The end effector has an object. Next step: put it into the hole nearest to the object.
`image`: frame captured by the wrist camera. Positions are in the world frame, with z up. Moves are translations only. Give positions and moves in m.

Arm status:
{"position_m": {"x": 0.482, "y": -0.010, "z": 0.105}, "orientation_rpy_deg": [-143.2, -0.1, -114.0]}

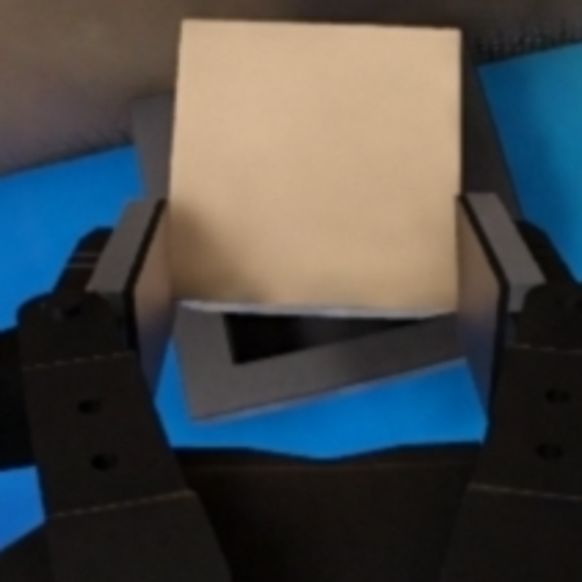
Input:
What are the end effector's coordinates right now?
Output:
{"x": 0.482, "y": -0.010, "z": 0.105}
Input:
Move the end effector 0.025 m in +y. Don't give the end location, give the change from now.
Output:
{"x": 0.000, "y": 0.025, "z": 0.000}
